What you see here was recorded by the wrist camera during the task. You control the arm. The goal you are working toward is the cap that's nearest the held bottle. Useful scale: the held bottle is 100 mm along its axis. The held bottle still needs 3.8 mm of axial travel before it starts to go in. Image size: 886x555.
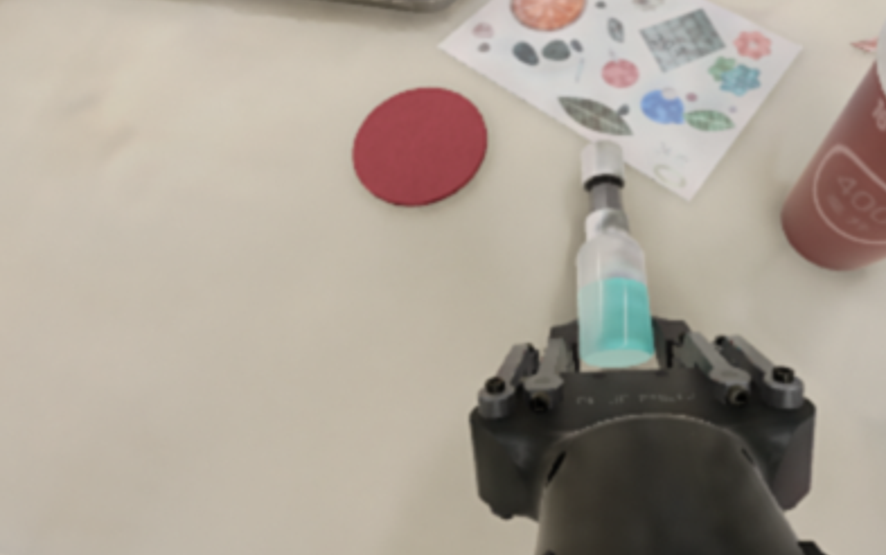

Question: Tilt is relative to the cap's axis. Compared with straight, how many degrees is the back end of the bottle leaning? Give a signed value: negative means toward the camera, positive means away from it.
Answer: -8.5°
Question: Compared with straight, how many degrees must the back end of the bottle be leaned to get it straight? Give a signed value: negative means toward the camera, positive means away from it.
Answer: +8.5°
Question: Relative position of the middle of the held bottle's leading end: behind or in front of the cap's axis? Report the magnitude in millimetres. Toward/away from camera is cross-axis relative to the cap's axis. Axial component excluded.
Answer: Hard to tell from this view: probably between 0.0 mm and 11.0 mm behind. A closer look or another angle would help.
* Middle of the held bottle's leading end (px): (605, 193)
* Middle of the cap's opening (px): (604, 185)
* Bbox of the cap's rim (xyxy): [585, 175, 622, 194]
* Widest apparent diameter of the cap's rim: 37 px
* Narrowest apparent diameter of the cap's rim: 19 px
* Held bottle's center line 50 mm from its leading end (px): (610, 268)
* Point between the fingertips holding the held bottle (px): (613, 320)
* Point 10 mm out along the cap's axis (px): (605, 200)
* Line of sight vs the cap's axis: 60.1°
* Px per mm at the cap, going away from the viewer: 0.9
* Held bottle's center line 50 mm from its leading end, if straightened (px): (610, 273)
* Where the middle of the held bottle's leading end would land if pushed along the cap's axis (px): (604, 188)
